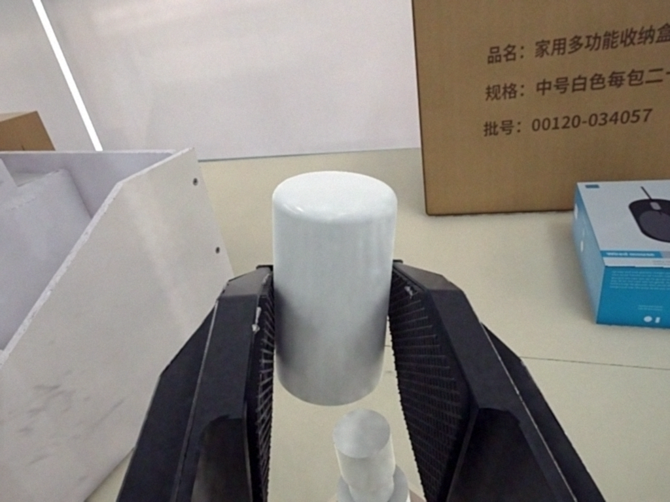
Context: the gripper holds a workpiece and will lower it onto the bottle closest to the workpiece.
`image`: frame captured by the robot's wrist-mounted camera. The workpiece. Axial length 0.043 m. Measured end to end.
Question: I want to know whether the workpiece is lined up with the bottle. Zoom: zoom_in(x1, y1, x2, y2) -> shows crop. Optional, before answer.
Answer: zoom_in(140, 130, 500, 490)
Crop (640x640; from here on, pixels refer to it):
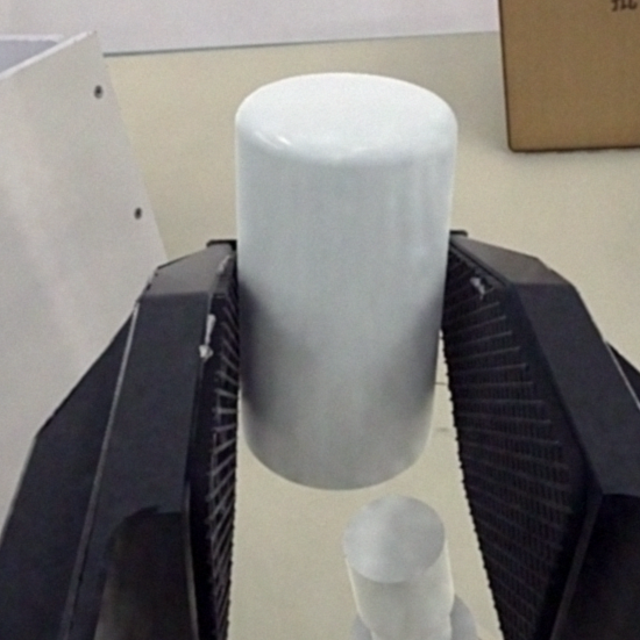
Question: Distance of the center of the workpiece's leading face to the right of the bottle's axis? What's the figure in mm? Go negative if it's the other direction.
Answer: -4
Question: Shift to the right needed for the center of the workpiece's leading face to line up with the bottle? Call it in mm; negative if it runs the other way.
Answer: 4
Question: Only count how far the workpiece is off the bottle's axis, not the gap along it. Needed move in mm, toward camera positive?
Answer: 1 mm
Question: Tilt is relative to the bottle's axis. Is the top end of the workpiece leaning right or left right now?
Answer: Right
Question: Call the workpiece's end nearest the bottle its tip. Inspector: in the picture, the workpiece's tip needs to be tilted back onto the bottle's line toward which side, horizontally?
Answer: Right
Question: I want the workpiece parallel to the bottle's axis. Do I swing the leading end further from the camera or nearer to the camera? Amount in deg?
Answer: further, 1 degree
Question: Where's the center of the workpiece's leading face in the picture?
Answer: [336, 420]
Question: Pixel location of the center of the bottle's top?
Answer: [392, 532]
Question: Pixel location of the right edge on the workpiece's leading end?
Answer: [429, 414]
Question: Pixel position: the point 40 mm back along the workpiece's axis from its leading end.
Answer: [346, 125]
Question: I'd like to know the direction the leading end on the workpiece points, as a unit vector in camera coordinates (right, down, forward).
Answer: [-0.03, 0.89, 0.46]
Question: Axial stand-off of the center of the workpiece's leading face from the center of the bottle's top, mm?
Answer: 22 mm
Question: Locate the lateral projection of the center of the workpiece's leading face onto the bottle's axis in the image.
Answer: [370, 418]
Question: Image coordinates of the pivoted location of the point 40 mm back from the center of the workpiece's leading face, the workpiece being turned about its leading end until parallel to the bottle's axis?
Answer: [273, 134]
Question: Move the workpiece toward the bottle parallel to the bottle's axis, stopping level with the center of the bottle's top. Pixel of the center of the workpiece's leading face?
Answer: [361, 534]
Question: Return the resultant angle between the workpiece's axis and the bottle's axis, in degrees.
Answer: 11 degrees
